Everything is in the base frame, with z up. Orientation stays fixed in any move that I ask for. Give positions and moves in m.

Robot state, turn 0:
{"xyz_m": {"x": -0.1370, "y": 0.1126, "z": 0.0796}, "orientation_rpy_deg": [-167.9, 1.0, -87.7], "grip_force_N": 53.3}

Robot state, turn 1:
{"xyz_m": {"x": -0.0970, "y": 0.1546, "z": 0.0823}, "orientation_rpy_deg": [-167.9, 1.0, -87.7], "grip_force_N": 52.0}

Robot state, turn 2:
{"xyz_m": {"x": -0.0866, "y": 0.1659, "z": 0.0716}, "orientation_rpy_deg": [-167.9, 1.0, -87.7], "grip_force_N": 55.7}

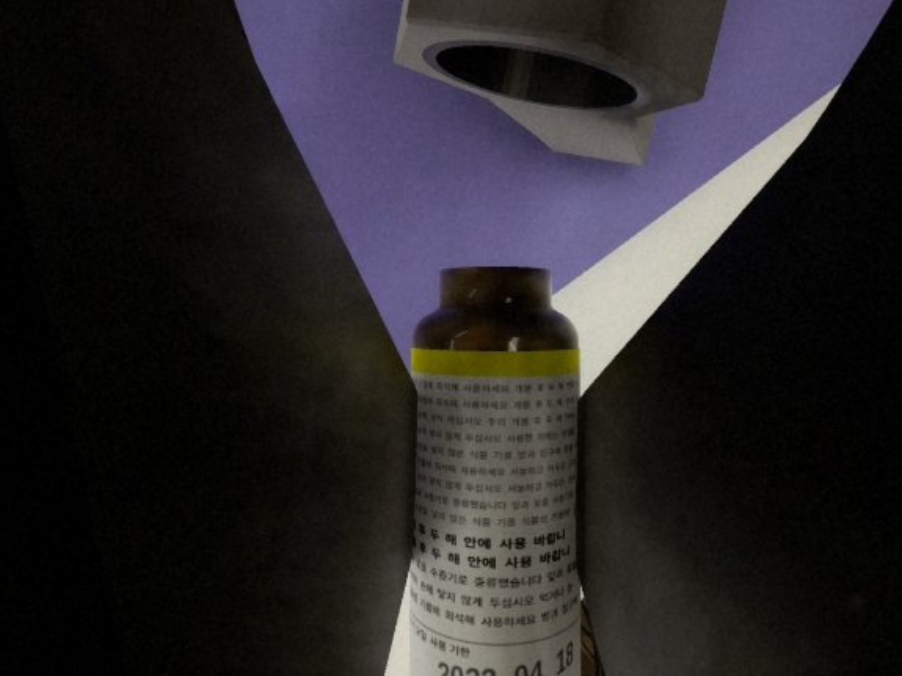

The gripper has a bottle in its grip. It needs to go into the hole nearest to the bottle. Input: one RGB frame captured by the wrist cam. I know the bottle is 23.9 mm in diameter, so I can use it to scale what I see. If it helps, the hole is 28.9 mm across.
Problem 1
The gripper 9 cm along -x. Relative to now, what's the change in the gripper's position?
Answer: {"x": -0.0900, "y": 0.0000, "z": 0.0000}
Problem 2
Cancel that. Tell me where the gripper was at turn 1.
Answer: {"x": -0.0970, "y": 0.1546, "z": 0.0823}
